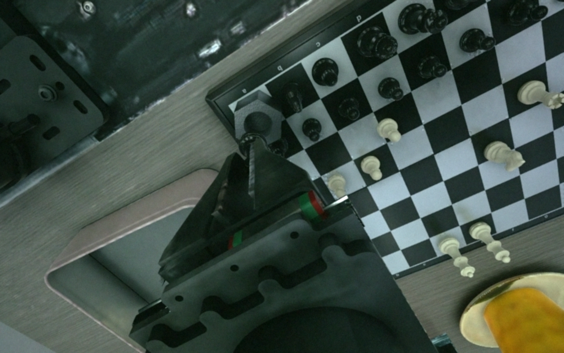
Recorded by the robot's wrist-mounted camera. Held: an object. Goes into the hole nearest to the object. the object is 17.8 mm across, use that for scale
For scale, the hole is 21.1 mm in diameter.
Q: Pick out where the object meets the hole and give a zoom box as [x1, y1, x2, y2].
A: [200, 70, 300, 170]
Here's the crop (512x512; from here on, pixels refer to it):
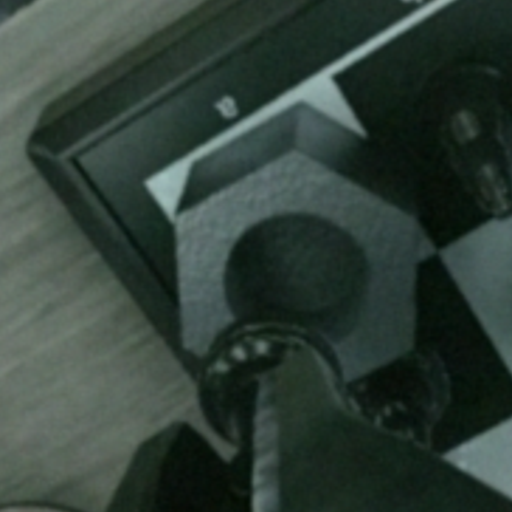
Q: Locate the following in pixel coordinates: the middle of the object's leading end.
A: x=271, y=372
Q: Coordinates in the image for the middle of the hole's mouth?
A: x=297, y=284
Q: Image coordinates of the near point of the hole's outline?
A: x=306, y=212
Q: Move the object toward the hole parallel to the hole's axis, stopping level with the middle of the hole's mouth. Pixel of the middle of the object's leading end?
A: x=284, y=271
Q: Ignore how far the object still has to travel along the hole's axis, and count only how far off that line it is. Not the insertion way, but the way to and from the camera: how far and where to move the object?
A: 1.7 mm farther from the camera
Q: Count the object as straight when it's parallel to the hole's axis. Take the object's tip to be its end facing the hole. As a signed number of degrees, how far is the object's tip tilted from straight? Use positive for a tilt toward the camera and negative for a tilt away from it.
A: +8°
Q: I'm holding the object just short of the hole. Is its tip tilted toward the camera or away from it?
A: Toward the camera.
